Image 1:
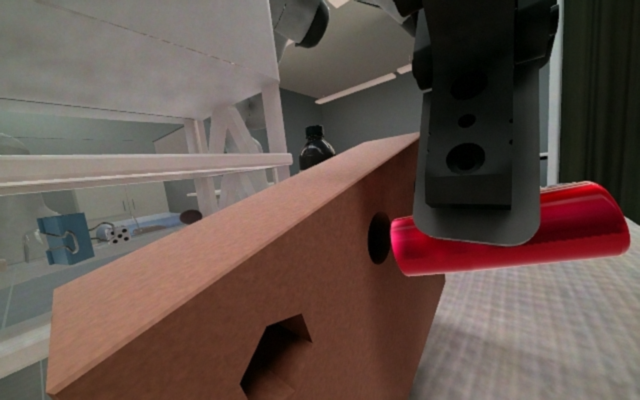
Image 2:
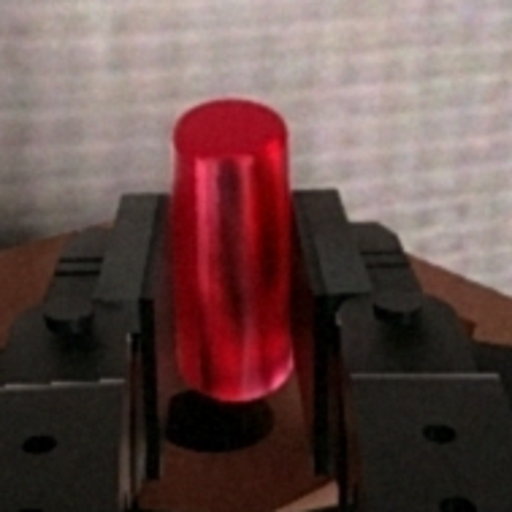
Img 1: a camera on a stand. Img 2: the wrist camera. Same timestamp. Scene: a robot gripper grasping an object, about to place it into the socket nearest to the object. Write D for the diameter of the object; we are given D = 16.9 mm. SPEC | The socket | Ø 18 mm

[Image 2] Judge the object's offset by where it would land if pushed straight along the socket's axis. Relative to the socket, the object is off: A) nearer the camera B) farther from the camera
B

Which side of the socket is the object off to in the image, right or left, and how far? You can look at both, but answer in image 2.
Right, 3.1 mm

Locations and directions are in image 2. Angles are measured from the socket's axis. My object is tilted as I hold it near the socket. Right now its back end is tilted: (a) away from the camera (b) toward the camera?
b

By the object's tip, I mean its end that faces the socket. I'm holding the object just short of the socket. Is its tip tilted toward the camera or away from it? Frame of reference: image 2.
Away from the camera.
